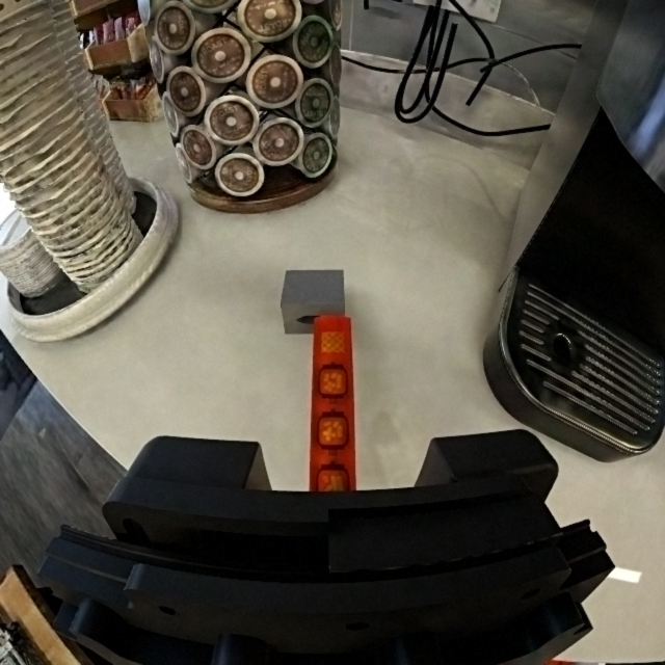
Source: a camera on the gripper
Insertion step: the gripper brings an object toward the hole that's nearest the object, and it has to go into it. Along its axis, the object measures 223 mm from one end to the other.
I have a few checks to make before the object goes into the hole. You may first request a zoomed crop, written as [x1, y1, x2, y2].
[240, 260, 440, 460]
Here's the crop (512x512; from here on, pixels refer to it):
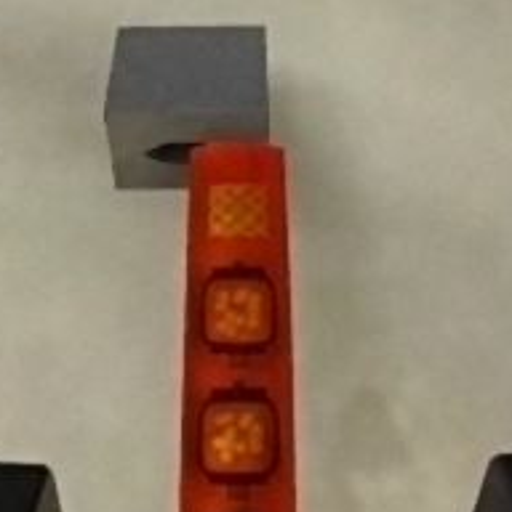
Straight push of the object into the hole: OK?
No. Swing the object's back end 10° closer to the camera, pivoting on its leading end. Shift the object 1.1 cm left and 1.0 cm farther from the camera. Then push it straight in.
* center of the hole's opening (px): [191, 153]
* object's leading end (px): [236, 147]
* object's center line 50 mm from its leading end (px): [237, 344]
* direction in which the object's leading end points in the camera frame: [0.00, -0.84, 0.54]
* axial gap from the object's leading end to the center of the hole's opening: 0.7 cm
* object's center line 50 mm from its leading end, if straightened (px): [236, 323]
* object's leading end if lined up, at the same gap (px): [190, 174]
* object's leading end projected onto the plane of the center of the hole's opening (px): [236, 126]
